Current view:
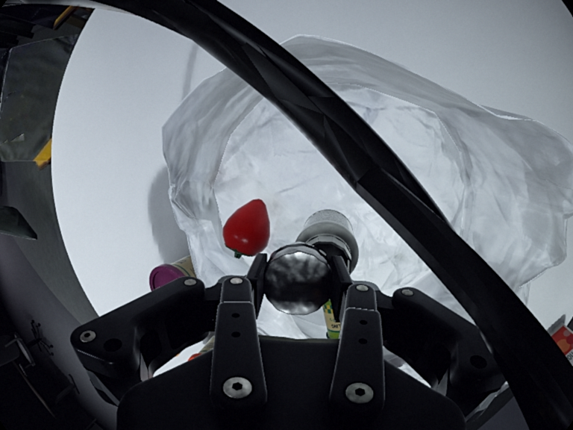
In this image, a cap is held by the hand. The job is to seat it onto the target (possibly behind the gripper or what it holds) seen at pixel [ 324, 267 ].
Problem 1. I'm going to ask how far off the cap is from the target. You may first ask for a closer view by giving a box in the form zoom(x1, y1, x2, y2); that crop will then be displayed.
zoom(170, 190, 360, 380)
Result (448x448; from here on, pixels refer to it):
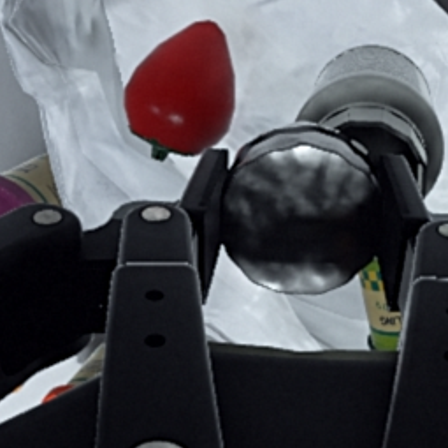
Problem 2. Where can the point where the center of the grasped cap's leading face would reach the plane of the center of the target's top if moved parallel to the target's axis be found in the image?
(307, 184)
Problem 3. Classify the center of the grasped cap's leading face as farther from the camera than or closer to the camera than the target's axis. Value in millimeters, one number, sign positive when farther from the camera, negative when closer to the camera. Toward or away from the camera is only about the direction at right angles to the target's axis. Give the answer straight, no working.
4.2
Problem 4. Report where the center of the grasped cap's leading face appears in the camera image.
(302, 199)
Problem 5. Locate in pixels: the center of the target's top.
(363, 181)
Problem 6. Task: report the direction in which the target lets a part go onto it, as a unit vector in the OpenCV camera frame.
[0.19, -0.18, 0.97]
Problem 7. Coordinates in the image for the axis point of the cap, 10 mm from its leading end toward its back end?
(301, 215)
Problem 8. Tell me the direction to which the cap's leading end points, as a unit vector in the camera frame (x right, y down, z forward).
[0.07, -0.16, 0.99]
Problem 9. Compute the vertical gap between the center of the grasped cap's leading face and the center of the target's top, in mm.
9.6 mm
